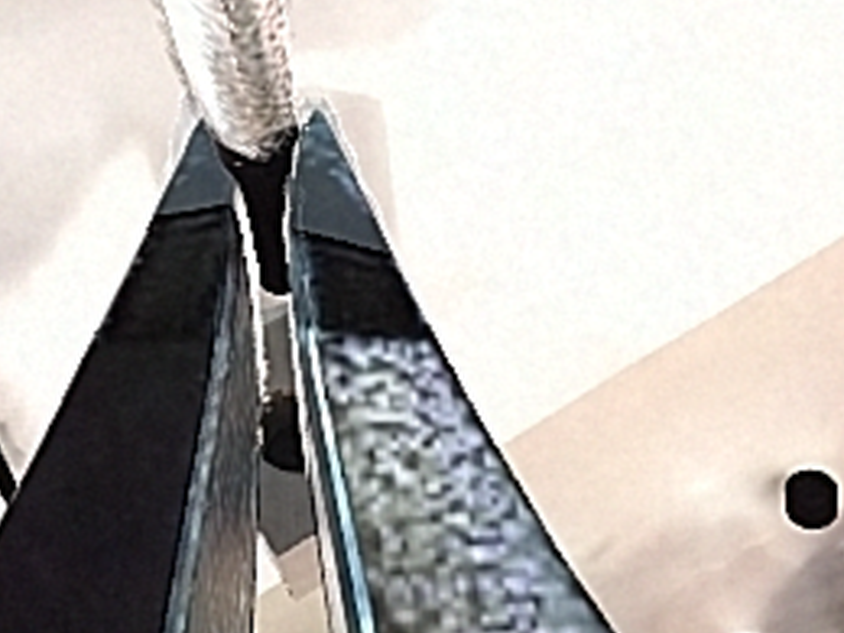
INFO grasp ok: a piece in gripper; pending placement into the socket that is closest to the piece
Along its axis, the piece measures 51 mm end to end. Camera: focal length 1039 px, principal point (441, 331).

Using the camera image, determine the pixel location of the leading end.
(281, 275)

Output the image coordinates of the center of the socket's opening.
(295, 428)

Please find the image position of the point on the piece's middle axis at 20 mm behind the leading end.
(253, 149)

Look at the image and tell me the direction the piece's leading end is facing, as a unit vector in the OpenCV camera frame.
[-0.03, 0.43, 0.90]

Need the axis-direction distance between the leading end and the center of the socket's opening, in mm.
27.9 mm

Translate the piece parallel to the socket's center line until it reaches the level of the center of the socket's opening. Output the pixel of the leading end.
(305, 388)

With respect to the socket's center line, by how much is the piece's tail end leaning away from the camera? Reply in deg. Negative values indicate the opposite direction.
1

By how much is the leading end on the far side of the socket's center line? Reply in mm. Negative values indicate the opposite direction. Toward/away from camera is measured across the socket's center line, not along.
4.6
